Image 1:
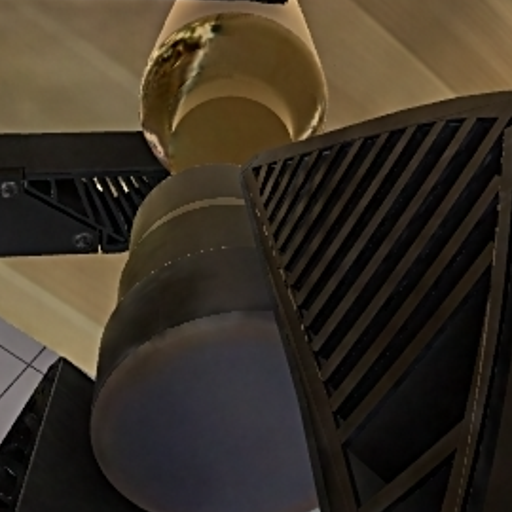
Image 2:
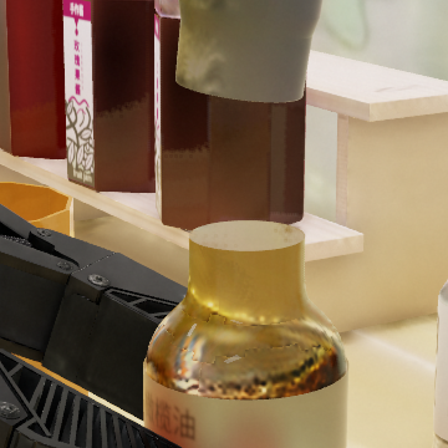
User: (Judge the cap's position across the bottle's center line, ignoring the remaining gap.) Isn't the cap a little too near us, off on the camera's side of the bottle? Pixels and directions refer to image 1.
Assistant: No
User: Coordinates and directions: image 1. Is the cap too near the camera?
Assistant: No
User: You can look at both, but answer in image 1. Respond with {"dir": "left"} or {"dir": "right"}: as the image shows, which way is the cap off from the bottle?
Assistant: {"dir": "left"}
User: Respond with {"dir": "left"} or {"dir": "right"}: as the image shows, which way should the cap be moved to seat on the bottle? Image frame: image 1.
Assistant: {"dir": "right"}
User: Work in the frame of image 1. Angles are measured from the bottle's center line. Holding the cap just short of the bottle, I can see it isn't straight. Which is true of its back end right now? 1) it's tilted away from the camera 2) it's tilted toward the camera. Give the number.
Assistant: 2
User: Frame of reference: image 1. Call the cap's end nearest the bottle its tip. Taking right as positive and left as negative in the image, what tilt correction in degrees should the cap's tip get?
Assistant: 7°
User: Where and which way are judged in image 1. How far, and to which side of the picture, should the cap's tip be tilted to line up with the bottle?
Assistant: 7° to the right
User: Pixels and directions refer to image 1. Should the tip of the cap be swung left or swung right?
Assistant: It should be swung right.
